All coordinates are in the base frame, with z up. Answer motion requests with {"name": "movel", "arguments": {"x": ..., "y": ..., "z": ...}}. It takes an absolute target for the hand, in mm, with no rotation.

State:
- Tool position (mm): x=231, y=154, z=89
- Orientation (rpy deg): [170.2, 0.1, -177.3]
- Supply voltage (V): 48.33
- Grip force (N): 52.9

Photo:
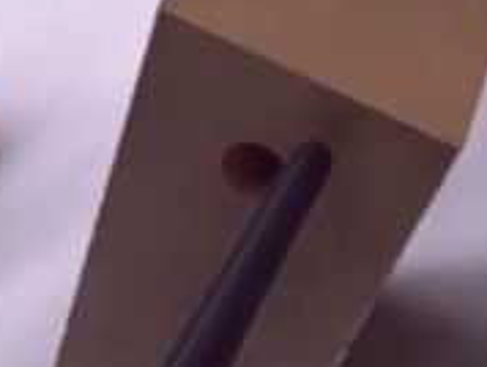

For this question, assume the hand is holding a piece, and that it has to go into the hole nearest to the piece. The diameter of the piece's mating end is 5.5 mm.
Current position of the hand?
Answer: x=231, y=154, z=89
